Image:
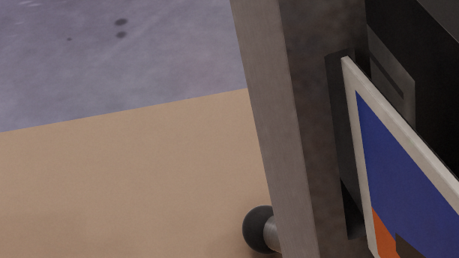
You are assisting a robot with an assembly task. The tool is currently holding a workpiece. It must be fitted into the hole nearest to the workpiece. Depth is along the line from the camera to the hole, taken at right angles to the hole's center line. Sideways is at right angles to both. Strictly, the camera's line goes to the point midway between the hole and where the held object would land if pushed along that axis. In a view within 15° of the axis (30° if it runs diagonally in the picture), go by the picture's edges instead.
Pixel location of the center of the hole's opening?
(350, 152)

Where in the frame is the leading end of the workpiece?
(359, 158)

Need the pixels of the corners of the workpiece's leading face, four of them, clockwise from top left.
(339, 57), (349, 54), (376, 245), (368, 247)

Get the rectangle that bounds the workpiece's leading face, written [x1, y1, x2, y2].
[339, 54, 376, 247]

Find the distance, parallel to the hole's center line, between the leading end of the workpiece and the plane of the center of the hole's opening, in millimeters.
3.7 mm

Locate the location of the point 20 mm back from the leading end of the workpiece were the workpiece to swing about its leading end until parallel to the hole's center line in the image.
(404, 227)

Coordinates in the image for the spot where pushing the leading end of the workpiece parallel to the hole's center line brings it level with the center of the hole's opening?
(352, 147)

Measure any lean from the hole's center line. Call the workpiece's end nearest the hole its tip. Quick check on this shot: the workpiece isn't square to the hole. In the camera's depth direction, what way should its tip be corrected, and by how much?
Toward the camera, 5°

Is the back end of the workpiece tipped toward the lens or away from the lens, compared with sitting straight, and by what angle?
Toward the lens, 5°

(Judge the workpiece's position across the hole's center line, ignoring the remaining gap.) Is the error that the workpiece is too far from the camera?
No

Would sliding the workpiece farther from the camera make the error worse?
No

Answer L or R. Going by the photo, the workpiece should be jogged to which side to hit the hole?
L

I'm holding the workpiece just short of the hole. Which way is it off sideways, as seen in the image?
Right.
